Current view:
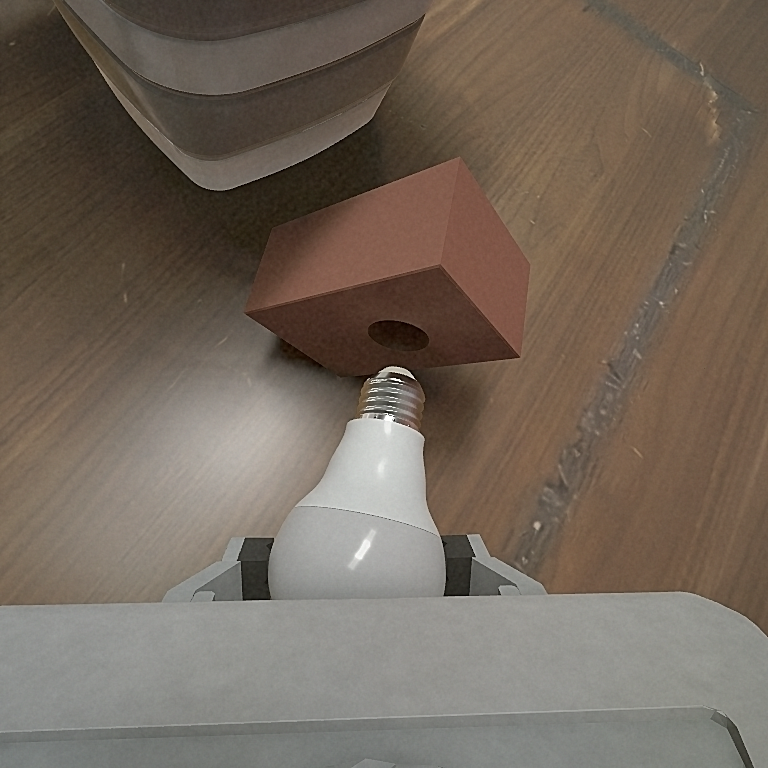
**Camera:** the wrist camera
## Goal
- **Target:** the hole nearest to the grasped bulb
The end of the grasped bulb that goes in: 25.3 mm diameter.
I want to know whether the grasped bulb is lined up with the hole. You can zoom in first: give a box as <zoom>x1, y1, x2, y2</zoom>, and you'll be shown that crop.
<zoom>200, 210, 640, 650</zoom>
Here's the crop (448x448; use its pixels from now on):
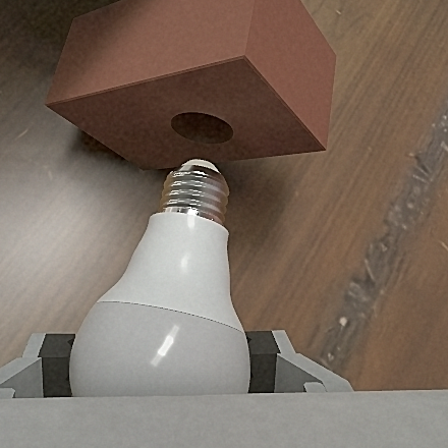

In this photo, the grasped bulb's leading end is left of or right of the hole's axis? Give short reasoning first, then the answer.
Leading end at [202, 161], hole at [201, 128]
Gap along the axis ≈ 16.9 mm
Pushed straight in, it lands at [209, 124]
Its miss has a component of 6.8 px right
Scale that way ≈ 2.45 px/mm
Offset = 6.8 / 2.45 = 2.8 mm
So: right

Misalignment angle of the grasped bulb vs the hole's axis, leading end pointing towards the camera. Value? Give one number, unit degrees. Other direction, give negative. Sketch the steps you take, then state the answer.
If it were straight, the grasped bulb would be seen about 66° from end-on
It's seen about 65° from end-on
Its rear end leans 66 - 65 = 1° closer to the camera, so its leading end points farther from the camera
So: -1

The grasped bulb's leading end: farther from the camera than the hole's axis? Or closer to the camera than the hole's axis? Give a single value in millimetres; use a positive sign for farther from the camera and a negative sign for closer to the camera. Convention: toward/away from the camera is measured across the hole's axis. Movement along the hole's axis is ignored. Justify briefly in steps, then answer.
Leading end at [202, 161], hole at [201, 128]
Gap along the axis ≈ 16.9 mm
Pushed straight in, it lands at [209, 124]
Its miss has a component of 6.3 px closer to the camera
Scale that way ≈ 1.14 px/mm
Offset = 6.3 / 1.14 = 5.5 mm
So: -5.5
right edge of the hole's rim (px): [233, 135]
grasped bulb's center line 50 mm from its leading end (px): [176, 286]
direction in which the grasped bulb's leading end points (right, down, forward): [0.19, -0.90, 0.40]
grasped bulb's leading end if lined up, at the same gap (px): [194, 165]
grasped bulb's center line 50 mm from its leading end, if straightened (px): [176, 287]
